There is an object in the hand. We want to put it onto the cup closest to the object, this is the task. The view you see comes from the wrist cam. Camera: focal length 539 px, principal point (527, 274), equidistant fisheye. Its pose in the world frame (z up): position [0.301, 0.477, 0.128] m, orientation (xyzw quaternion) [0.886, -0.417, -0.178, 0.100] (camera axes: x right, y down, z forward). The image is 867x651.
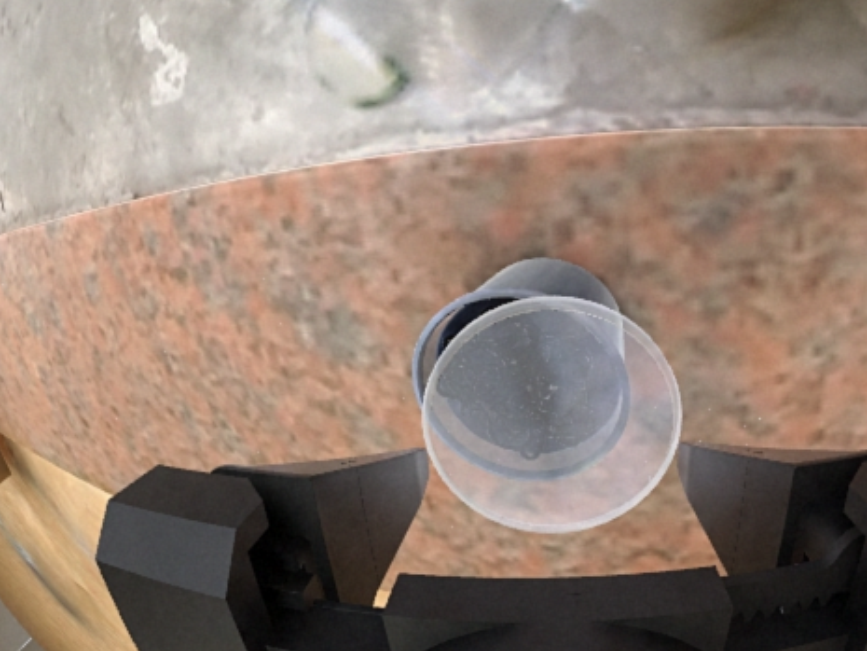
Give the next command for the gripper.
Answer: Tilt the object's tail end 7° left and 13° to the far side, pivoting on its leading end. Move the object 14.2 mm left and 5.6 mm to the far side. Then push it straight on.
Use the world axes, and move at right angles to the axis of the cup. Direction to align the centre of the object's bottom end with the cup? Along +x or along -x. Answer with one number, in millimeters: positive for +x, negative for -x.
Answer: -10.0
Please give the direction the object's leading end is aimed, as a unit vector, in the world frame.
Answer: [-0.25, 0.04, -0.97]
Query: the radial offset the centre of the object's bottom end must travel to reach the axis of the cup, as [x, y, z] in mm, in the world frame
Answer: [-10.0, 11.6, 0.0]
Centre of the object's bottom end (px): (551, 421)
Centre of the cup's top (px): (515, 396)
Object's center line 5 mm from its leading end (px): (551, 428)
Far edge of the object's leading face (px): (512, 519)
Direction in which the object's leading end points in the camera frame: [0.04, -0.16, 0.99]
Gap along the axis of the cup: 12.9 mm
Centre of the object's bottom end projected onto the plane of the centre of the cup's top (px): (559, 400)
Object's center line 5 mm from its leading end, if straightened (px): (548, 430)
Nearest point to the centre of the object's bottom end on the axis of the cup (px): (505, 417)
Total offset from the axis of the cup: 15.3 mm
